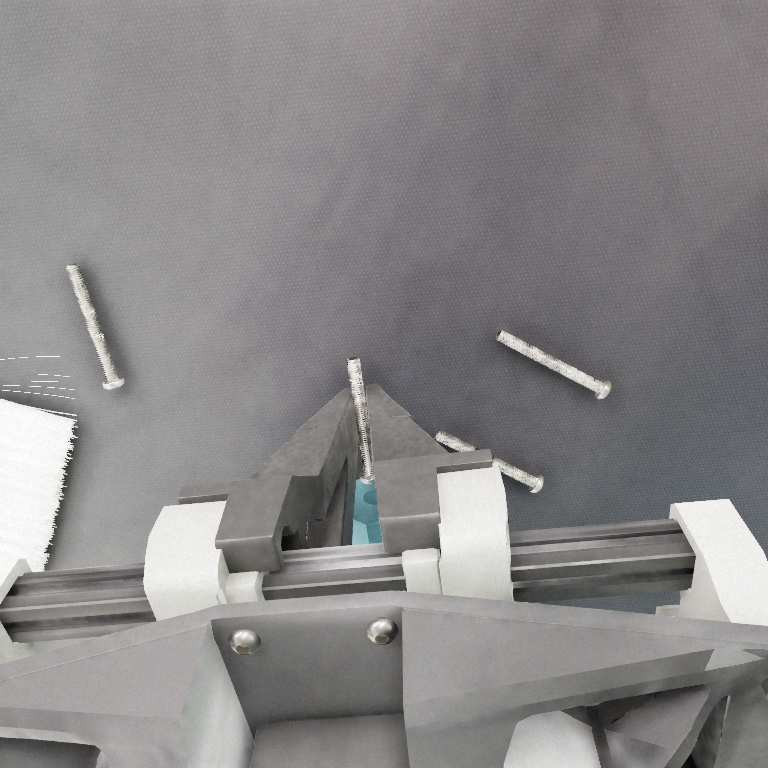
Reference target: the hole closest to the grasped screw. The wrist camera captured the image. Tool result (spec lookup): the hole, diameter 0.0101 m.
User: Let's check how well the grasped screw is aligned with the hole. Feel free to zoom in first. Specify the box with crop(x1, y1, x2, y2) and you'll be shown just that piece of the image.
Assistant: crop(290, 370, 460, 540)
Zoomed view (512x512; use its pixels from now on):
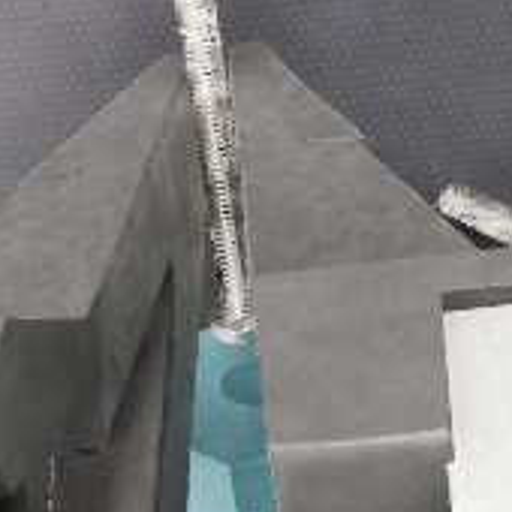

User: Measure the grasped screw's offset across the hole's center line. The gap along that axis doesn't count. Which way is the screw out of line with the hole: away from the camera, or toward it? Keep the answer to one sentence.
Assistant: It is out of line away from the camera.

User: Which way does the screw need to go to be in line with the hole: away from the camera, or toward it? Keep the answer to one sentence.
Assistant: It needs to go toward the camera.

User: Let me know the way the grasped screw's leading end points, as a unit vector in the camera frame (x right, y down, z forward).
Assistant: [0.12, 0.90, 0.41]

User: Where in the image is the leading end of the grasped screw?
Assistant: (245, 334)

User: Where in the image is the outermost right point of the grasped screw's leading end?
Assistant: (277, 329)

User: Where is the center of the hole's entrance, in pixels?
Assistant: (266, 380)

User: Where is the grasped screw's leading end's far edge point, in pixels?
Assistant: (242, 316)

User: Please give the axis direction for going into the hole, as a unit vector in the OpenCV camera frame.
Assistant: [0.13, 0.92, 0.36]

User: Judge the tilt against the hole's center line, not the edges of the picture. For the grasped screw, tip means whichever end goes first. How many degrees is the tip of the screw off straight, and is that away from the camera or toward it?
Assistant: 3°, away from the camera

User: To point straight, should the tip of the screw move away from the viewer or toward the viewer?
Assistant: toward

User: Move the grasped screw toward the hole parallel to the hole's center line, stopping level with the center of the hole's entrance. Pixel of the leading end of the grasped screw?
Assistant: (251, 375)

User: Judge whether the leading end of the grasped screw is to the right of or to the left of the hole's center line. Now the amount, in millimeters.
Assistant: 1.5 mm left

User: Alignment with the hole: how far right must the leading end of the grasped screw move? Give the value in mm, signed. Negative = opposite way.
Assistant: +1.5
